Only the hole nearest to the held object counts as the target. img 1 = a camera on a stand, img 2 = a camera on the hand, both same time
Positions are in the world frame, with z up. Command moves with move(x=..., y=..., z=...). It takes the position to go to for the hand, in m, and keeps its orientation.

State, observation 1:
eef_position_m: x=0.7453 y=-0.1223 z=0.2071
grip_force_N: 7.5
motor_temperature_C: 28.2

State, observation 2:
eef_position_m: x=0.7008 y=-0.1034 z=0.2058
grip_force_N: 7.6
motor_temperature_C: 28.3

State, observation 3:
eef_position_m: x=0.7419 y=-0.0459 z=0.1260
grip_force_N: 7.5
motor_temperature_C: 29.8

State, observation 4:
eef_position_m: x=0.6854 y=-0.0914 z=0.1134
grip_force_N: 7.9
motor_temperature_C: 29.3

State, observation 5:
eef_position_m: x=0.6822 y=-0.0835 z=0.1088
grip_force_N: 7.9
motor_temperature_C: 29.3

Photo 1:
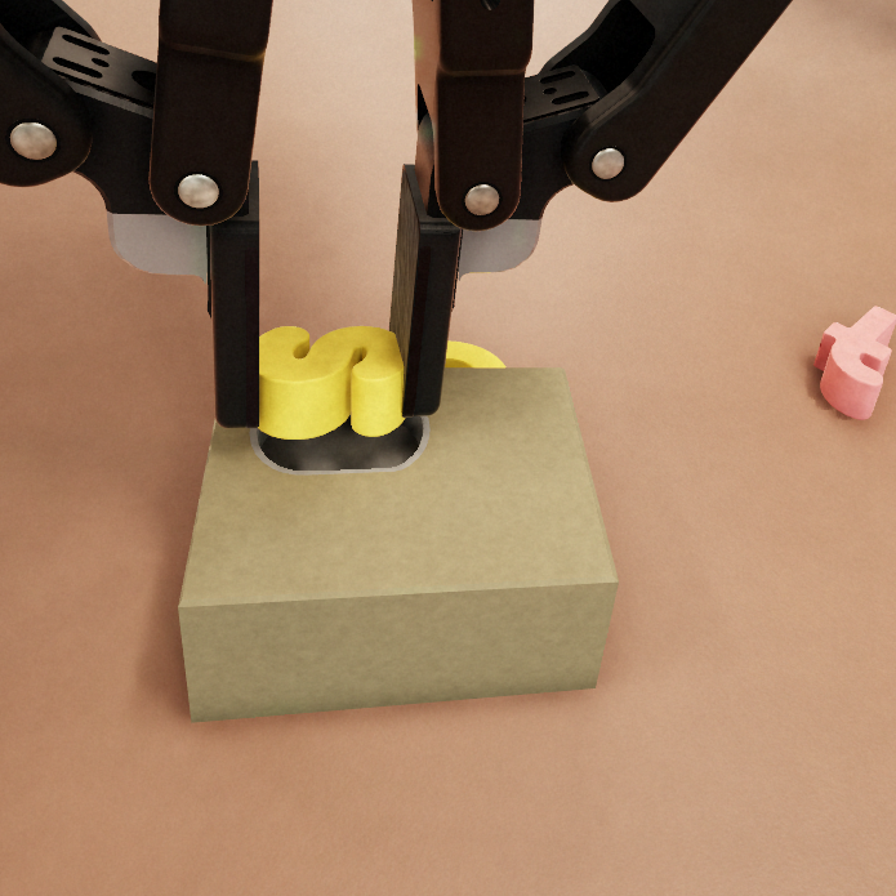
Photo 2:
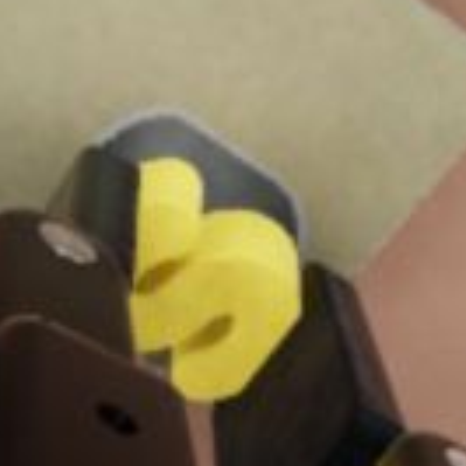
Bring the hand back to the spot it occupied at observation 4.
move(x=0.6854, y=-0.0914, z=0.1134)

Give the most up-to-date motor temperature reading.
29.3 C
